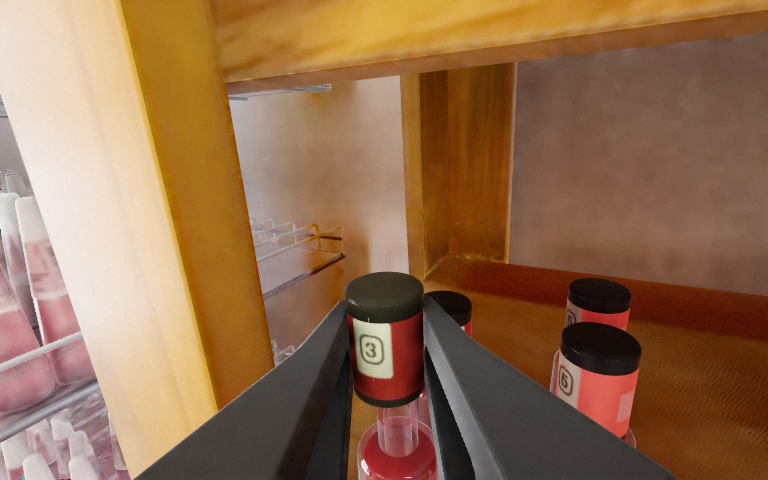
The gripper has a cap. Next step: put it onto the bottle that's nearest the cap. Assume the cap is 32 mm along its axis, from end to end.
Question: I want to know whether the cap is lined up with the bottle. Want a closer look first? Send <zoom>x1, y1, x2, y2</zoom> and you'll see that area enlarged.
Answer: <zoom>260, 220, 520, 480</zoom>
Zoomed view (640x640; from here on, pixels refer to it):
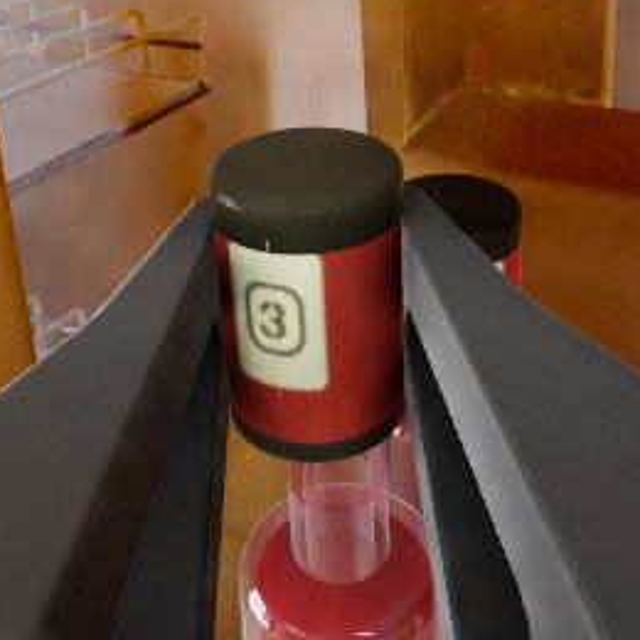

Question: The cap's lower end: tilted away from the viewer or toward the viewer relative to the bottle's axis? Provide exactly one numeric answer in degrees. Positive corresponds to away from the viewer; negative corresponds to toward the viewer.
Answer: 0

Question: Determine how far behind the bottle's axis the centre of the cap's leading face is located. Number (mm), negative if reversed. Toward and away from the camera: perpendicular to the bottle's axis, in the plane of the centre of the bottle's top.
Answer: -2.6

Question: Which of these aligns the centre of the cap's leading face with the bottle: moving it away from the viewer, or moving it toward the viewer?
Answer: Away
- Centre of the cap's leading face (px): (318, 398)
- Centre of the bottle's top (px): (336, 473)
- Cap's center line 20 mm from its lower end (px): (309, 254)
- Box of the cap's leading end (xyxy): [230, 344, 406, 462]
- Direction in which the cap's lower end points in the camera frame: [0.05, 0.95, 0.31]
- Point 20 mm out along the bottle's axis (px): (329, 341)
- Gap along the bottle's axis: 13.8 mm
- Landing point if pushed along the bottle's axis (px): (324, 489)
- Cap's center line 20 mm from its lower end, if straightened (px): (309, 254)
